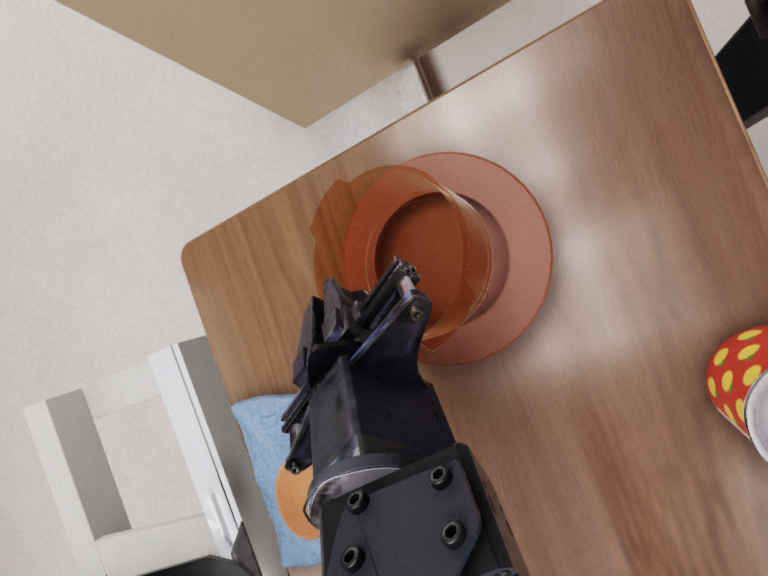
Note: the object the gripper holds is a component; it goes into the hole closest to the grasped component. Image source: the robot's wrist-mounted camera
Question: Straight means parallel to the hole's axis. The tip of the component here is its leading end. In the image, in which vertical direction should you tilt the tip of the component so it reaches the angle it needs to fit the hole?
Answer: Up

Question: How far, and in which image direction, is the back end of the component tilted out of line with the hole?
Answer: 12.6° to the left

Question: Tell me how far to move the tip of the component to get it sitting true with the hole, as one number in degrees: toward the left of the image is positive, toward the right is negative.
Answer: 12.6°

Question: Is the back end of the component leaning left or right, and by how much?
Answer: Left, 12.6°
